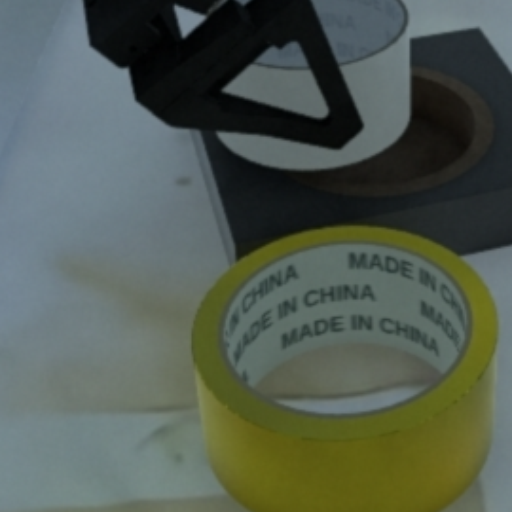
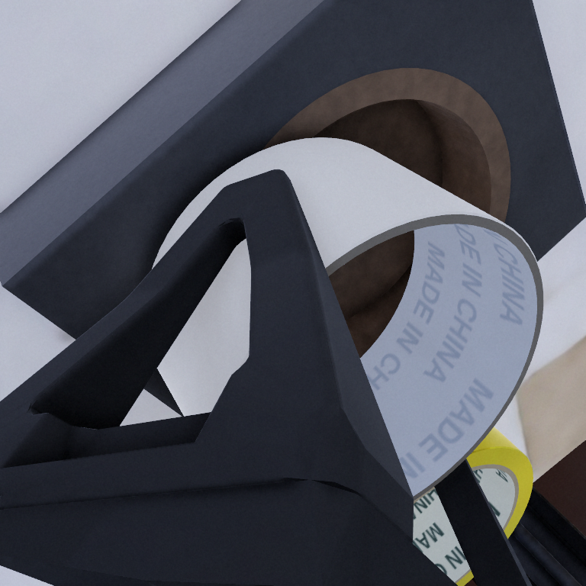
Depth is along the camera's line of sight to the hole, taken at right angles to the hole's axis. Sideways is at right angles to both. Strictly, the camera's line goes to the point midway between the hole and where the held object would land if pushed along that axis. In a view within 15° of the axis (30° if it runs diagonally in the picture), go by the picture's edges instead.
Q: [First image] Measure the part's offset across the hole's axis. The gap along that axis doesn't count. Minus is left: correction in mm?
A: 26.2 mm

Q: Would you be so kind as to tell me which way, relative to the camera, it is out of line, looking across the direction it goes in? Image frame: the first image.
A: Away from the camera

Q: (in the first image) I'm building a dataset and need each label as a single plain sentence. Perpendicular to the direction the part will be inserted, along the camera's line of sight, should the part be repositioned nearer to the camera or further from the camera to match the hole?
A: It should be repositioned nearer to the camera.
